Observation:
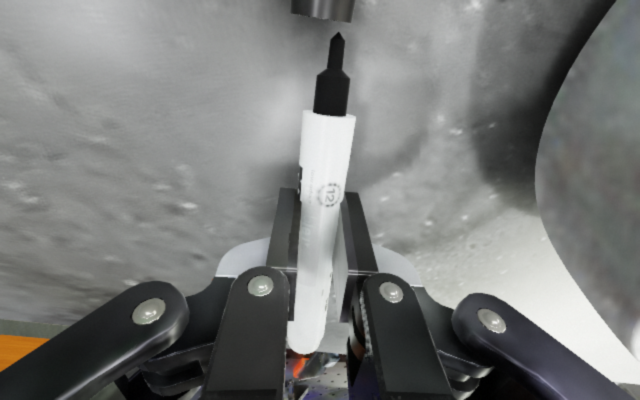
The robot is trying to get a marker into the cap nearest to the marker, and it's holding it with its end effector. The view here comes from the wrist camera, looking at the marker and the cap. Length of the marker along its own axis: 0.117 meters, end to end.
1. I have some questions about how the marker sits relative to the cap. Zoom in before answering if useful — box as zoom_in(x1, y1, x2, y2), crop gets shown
zoom_in(250, 0, 420, 170)
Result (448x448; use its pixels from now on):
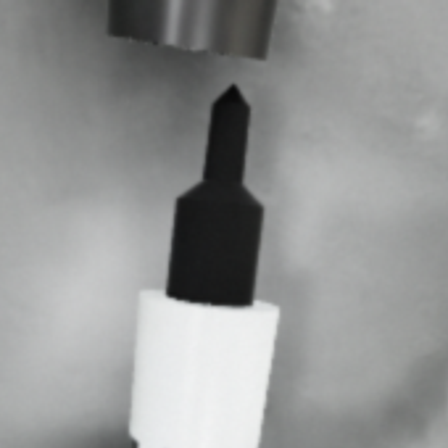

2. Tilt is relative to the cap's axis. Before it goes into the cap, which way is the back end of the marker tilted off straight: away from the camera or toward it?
The back end is tilted 10° toward the camera.

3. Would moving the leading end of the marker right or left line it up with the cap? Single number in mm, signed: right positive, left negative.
-5

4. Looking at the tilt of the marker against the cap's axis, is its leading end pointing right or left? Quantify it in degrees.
2° left
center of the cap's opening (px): [187, 48]
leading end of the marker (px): [234, 82]
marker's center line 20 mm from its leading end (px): [210, 291]
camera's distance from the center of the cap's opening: 8.4 cm
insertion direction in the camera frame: [0.13, -0.82, -0.55]
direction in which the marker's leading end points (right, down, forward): [0.10, -0.91, -0.41]
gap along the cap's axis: 2 mm
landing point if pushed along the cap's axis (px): [238, 56]
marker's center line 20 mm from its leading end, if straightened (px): [205, 284]
